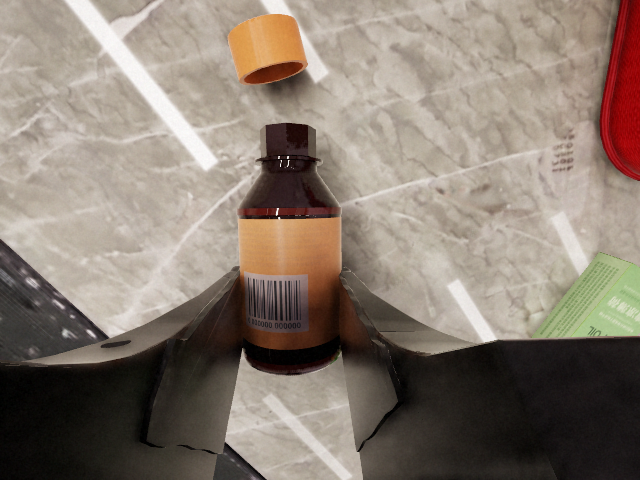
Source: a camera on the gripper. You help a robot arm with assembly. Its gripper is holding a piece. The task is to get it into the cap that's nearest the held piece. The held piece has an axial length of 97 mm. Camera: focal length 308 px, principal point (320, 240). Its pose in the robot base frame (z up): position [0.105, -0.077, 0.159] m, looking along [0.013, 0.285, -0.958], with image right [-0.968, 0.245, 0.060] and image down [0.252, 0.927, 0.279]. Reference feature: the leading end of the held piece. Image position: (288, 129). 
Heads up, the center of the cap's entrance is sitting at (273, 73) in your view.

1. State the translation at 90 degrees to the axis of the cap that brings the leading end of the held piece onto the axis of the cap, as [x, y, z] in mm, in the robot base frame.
[-0.2, 0.0, -1.7]
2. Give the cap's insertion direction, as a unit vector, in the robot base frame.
[0.00, -1.00, 0.00]
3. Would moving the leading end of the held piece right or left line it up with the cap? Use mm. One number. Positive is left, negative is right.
0
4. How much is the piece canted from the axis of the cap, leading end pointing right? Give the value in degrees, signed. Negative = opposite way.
14
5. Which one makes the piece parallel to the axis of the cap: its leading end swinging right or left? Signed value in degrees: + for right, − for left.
-14
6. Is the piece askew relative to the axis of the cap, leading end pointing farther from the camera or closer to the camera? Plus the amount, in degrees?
10° farther
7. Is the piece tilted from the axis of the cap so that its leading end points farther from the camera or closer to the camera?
Farther
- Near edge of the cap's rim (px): (271, 65)
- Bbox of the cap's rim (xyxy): [244, 62, 302, 83]
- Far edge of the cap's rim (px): (275, 80)
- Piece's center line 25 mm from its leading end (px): (289, 190)
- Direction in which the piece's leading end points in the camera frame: [-0.01, -0.99, -0.11]
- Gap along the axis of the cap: 22 mm
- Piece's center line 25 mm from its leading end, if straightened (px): (303, 188)
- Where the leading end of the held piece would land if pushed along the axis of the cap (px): (272, 72)
